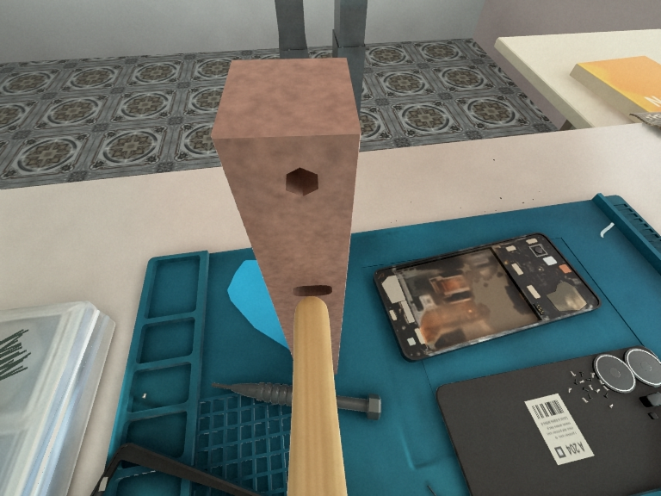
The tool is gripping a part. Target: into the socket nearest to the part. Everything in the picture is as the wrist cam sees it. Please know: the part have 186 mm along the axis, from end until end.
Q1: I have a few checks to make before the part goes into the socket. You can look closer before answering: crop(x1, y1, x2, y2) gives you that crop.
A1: crop(210, 240, 400, 430)
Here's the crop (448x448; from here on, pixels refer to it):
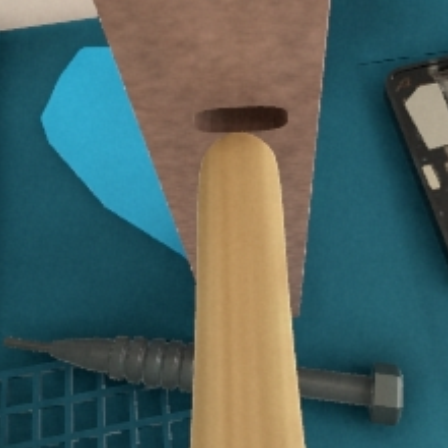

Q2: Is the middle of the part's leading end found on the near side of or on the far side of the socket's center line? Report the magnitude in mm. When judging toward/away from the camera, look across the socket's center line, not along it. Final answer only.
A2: 6.6 mm to the near side

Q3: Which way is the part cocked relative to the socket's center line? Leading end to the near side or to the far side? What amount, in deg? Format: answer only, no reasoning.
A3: 8 degrees to the far side

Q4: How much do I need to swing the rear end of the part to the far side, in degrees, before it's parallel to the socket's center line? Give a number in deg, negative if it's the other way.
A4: 8
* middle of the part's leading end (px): (237, 137)
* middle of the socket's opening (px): (240, 120)
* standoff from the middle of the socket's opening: 5.8 mm
